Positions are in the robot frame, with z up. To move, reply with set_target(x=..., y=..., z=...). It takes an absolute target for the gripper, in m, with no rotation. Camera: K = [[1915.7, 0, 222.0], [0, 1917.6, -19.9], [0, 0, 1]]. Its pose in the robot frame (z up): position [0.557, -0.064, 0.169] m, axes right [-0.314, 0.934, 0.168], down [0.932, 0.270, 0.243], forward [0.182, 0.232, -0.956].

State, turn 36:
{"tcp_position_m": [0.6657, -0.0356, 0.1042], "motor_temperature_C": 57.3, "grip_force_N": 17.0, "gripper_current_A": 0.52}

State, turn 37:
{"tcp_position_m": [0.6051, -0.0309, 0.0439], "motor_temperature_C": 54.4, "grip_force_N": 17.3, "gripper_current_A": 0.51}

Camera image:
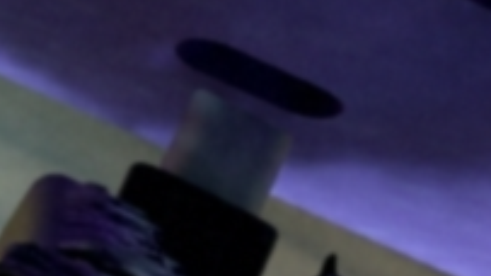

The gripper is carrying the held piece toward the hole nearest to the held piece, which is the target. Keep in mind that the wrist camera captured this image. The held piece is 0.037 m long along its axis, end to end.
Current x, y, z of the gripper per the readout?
[0.6051, -0.0309, 0.0439]
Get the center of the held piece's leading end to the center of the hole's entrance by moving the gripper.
set_target(x=0.6021, y=-0.0310, z=0.0448)
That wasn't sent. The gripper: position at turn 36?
[0.6657, -0.0356, 0.1042]
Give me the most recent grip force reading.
17.3 N
